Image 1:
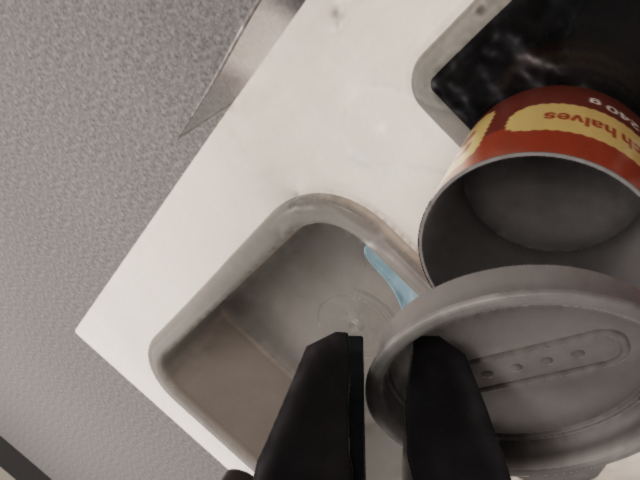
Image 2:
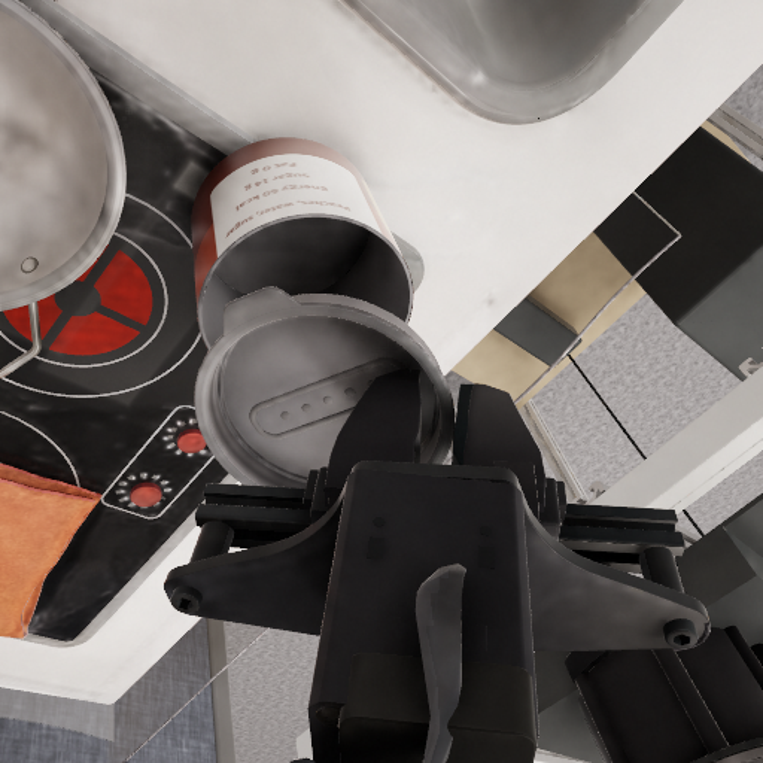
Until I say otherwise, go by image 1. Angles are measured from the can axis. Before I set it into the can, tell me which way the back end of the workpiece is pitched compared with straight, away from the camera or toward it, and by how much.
Away from the camera by 7°

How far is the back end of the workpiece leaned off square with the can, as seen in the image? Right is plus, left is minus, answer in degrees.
18°

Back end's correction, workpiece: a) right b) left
b

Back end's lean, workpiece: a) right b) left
a

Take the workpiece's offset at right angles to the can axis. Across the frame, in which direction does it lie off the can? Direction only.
right
